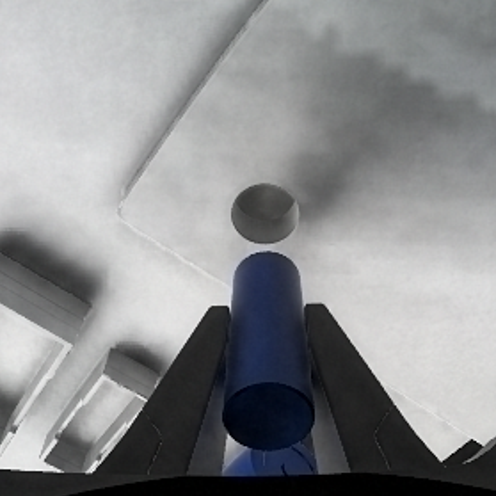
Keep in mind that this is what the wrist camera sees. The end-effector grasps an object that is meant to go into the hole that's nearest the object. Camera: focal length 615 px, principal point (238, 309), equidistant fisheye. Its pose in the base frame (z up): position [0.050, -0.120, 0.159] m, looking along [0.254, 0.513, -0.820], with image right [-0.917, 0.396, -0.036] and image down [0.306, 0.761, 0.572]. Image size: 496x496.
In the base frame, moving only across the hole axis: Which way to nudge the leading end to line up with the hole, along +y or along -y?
-y

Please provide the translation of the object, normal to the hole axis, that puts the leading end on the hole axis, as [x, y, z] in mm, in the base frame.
[-3.3, -9.3, 0.0]

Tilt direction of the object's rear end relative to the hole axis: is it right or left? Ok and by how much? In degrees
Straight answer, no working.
0 deg

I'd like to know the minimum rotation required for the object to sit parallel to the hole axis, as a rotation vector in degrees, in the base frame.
[-3, 1, 0]

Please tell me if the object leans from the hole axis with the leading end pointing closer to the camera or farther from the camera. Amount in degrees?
Farther, 3 deg

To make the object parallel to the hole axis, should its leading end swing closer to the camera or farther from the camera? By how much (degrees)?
Closer, 3 deg

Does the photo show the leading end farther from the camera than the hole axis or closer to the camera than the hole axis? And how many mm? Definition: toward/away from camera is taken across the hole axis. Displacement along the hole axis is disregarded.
Farther, 10 mm

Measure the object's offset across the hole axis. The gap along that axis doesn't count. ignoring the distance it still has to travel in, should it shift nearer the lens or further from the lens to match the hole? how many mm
nearer the lens, 10 mm

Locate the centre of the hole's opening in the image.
(265, 214)

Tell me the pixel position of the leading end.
(266, 280)

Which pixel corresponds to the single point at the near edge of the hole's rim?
(264, 183)

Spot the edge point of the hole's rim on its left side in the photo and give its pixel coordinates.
(231, 215)

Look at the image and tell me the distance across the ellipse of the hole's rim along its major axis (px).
67 px

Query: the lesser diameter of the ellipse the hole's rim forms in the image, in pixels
60 px

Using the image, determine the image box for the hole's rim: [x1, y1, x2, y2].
[231, 184, 298, 244]

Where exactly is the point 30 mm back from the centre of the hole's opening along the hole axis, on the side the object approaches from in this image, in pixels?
(265, 277)

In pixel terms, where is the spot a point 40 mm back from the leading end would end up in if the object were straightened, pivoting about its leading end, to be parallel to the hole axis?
(267, 395)

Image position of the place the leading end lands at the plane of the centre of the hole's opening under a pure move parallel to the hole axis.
(266, 248)
